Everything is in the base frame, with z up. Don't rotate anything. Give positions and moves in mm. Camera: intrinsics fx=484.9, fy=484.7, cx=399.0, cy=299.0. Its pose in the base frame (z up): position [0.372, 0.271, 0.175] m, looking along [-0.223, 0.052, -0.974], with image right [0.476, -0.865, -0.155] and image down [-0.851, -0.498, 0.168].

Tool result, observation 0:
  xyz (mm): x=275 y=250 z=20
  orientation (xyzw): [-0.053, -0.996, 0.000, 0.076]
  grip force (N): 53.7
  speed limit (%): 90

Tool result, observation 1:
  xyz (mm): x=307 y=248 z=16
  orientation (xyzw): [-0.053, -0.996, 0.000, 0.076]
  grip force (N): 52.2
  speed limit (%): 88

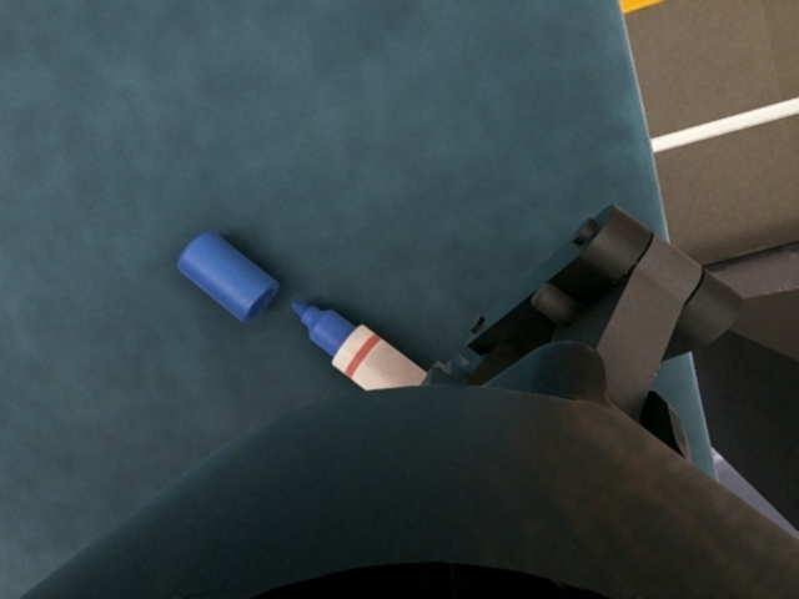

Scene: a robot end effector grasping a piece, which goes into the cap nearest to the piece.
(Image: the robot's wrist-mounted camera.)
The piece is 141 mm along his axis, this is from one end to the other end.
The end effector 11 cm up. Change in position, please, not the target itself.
x=0 y=0 z=110
